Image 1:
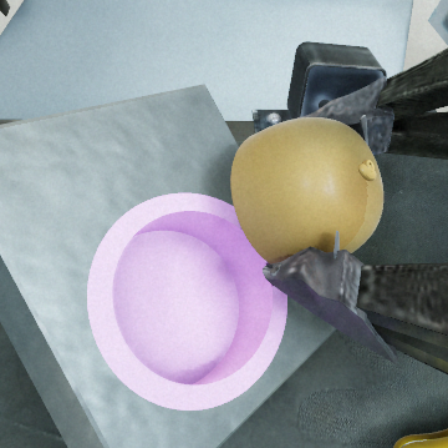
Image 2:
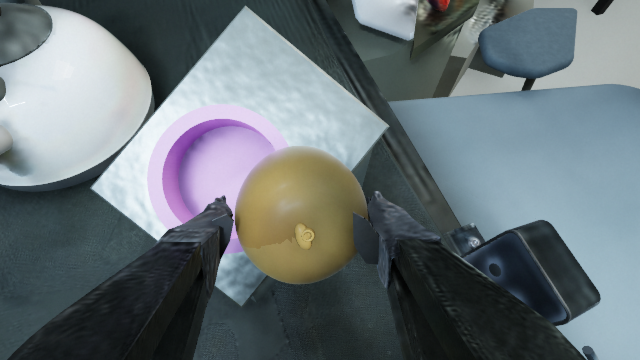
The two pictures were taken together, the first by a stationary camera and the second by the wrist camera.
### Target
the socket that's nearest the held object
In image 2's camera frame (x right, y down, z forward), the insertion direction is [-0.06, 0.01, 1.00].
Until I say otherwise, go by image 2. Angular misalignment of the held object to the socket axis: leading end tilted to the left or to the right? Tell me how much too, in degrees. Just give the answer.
0.4° left

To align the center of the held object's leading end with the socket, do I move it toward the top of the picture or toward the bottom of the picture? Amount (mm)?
10.6 mm up

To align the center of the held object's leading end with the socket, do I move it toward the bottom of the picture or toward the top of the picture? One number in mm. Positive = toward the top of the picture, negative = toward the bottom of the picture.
10.6

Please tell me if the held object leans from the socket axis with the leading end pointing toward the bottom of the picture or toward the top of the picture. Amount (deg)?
11.6° up

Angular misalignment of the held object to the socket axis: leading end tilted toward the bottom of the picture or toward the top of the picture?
Up

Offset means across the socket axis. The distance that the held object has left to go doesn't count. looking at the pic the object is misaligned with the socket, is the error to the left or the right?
to the right

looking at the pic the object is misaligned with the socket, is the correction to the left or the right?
to the left
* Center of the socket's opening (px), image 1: (202, 290)
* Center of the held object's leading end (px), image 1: (283, 199)
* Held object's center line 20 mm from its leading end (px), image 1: (333, 182)
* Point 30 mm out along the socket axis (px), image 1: (262, 263)
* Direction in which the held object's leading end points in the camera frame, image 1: [-0.81, 0.28, 0.52]
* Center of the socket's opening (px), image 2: (224, 178)
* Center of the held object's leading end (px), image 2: (302, 206)
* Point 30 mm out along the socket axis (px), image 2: (205, 178)
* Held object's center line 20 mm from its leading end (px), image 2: (303, 223)
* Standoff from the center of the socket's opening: 14.6 mm
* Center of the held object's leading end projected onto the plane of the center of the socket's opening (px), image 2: (301, 204)
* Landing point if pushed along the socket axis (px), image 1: (256, 214)

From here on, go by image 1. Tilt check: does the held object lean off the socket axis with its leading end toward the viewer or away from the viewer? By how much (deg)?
8.1° toward

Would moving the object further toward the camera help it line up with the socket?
Yes

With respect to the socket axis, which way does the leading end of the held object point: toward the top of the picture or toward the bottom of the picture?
Up

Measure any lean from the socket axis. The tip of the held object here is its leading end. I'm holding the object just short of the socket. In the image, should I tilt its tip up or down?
Down
